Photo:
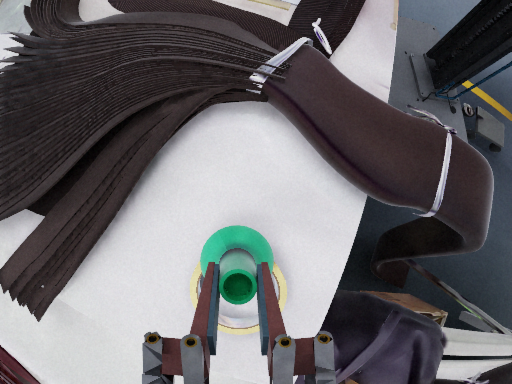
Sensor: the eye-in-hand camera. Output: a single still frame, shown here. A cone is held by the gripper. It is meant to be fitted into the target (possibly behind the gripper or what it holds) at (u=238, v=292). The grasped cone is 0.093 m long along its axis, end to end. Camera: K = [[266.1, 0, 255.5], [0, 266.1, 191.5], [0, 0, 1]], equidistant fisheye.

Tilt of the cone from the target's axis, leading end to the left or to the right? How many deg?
left, 4°
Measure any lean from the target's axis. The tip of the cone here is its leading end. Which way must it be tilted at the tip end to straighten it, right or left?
right
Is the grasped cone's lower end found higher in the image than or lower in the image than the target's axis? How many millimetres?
higher, 32.2 mm
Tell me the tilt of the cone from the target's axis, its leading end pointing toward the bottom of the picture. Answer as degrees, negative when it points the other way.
0
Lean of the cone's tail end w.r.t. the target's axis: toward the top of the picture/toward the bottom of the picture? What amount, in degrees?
0°
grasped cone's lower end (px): (237, 261)
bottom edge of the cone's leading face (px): (237, 296)
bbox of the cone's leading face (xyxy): [200, 225, 273, 296]
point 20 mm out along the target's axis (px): (237, 299)
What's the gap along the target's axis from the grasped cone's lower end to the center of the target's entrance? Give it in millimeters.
Unclear at this size: roughly 0 to 17 mm. A closer look would settle it.
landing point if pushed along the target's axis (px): (237, 260)
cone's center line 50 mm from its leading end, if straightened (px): (233, 273)
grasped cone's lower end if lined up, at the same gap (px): (237, 293)
